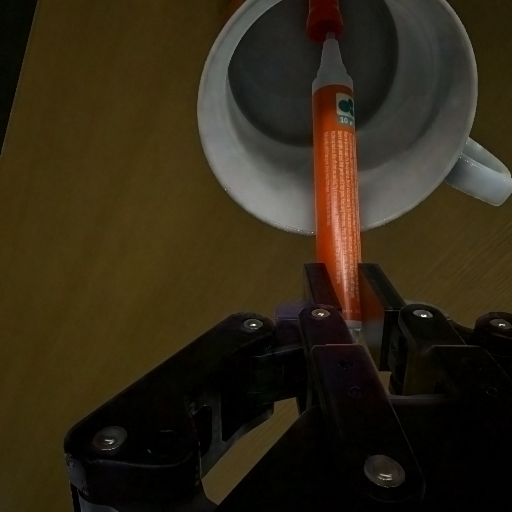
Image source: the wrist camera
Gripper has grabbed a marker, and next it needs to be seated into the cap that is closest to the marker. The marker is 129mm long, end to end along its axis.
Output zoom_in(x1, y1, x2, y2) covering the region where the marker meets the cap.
zoom_in(280, 20, 390, 130)
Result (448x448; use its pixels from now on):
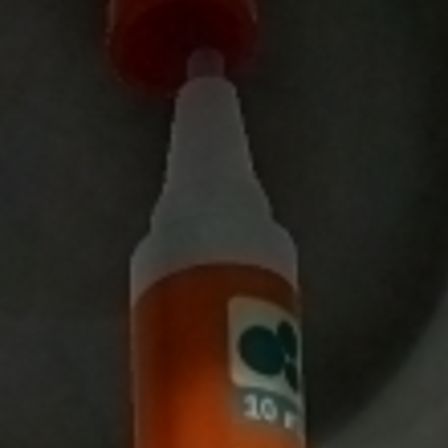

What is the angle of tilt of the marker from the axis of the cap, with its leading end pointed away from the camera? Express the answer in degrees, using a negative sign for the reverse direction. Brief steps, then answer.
Leading end at (204, 54)
30 mm back along its center line: (214, 308)
If it were straight, that would be at (214, 308)
The difference has a component of 0.2 px closer to the camera
At about 5.75 px/mm, that's 0.2 / 5.75 = 0.0 mm
Its rear end leans asin(0.0 / 30) = 0° that way
So: 0

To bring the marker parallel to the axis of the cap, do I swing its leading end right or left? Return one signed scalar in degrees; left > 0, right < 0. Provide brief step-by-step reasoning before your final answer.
Leading end at (204, 54)
30 mm back along its center line: (214, 308)
If it were straight, that would be at (214, 308)
The difference has a component of 0.6 px left
At about 10.17 px/mm, that's 0.6 / 10.17 = 0.1 mm
Its rear end leans asin(0.1 / 30) = 0° that way
So: 0

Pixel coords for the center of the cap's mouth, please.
(181, 44)

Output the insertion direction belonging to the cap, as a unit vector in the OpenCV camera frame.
[0.01, -0.97, 0.25]

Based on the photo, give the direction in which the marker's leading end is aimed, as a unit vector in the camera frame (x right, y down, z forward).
[0.01, -0.97, 0.25]

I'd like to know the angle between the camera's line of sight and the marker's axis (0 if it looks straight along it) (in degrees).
50°

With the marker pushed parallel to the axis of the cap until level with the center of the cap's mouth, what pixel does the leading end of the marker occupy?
(204, 53)
